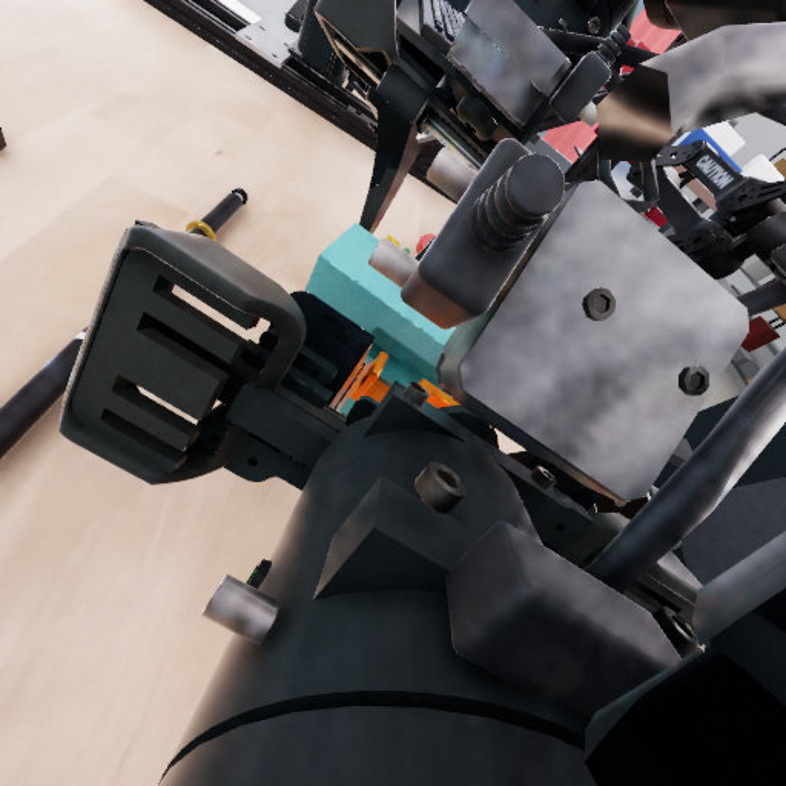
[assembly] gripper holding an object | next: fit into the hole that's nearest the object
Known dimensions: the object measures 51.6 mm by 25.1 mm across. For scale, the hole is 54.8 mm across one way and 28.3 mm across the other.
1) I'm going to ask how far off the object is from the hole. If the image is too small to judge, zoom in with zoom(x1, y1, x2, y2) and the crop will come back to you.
zoom(300, 290, 490, 480)
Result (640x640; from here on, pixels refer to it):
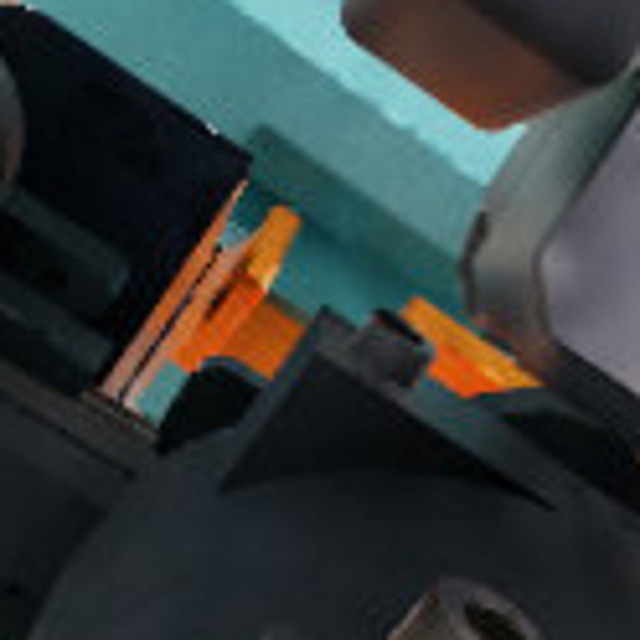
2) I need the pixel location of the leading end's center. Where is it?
(377, 334)
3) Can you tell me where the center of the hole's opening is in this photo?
(362, 277)
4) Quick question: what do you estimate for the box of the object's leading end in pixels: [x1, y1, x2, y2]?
[212, 202, 542, 432]
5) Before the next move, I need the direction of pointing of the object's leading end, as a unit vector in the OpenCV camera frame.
[0.32, -0.67, 0.67]
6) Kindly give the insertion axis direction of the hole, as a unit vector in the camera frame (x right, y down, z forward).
[0.32, -0.67, 0.67]
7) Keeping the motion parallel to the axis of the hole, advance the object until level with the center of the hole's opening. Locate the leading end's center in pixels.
(382, 322)
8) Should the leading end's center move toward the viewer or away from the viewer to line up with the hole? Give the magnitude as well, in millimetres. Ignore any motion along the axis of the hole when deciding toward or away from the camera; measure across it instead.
Toward, 7.5 mm
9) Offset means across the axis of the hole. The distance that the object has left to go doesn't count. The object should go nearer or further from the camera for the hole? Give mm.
Nearer, 7.5 mm.
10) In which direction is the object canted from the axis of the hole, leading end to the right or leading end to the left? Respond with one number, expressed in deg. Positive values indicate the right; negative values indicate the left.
0
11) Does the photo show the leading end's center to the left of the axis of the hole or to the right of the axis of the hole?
Right
